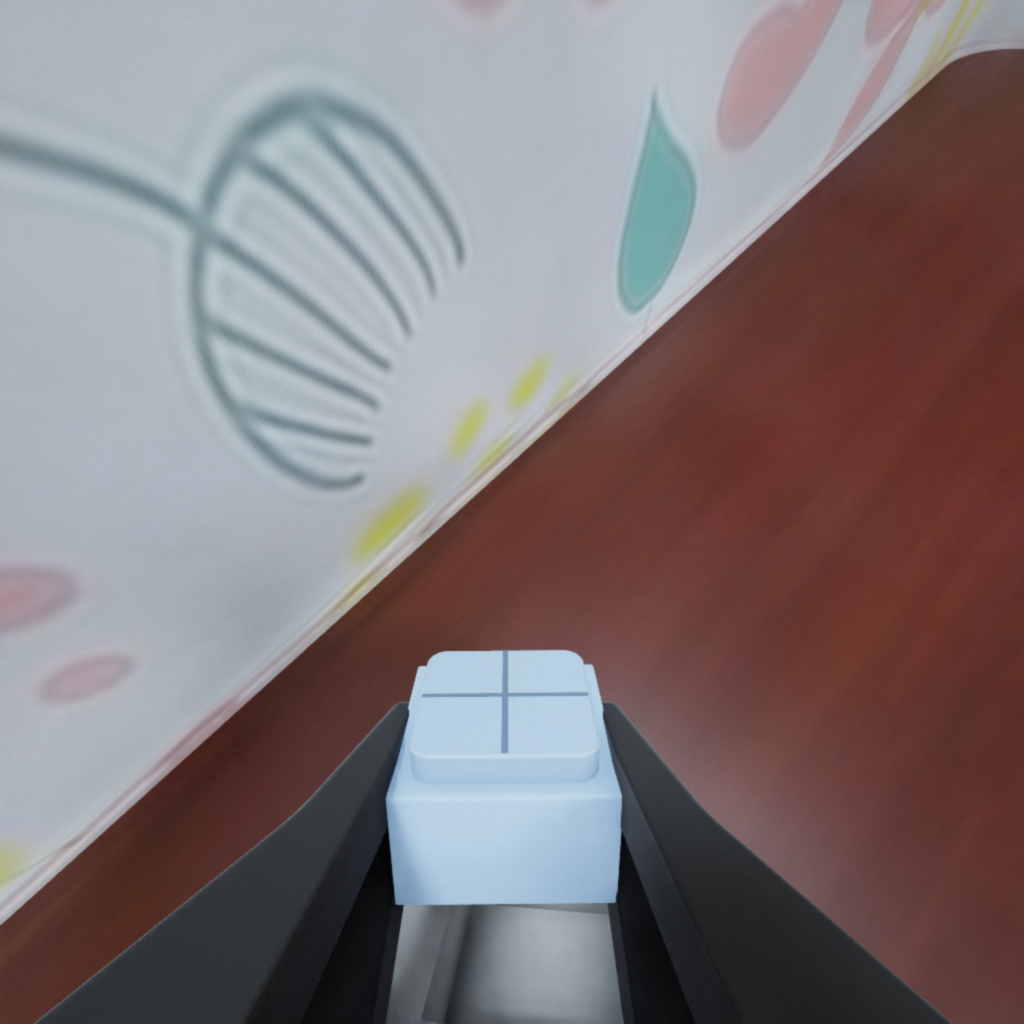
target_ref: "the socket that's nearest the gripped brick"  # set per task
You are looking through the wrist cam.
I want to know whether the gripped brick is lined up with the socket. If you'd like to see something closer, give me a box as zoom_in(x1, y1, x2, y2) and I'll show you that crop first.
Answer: zoom_in(340, 534, 830, 1024)
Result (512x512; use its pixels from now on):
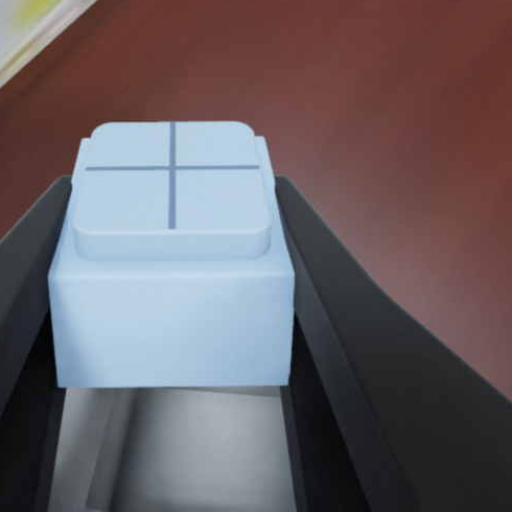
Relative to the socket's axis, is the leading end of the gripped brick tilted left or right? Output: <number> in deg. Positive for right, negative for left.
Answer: -4
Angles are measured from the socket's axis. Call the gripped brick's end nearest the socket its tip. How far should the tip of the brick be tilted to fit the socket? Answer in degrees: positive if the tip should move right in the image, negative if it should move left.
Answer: +4°
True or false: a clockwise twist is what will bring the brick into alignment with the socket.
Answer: True
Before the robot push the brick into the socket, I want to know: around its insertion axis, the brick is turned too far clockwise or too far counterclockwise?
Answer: Too far counterclockwise
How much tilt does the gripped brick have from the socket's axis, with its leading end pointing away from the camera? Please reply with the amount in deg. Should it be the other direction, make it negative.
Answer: 1
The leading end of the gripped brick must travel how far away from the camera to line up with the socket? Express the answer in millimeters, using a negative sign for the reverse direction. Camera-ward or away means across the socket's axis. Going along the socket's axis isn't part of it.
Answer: 2
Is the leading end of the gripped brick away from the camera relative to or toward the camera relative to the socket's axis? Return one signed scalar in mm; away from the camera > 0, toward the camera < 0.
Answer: -2
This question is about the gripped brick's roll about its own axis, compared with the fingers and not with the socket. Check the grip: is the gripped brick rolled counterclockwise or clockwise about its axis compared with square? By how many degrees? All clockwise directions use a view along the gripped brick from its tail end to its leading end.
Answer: counterclockwise, 1°
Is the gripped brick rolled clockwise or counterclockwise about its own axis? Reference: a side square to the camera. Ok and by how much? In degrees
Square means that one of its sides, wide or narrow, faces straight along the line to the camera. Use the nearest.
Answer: clockwise, 1°
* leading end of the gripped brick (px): (173, 295)
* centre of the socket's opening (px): (199, 417)
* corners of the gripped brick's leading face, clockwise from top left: (87, 227), (260, 225), (290, 386), (57, 388)
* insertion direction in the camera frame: [0.08, 0.95, 0.31]
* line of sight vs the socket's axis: 37°
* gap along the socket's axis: 30 mm
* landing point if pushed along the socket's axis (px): (188, 429)
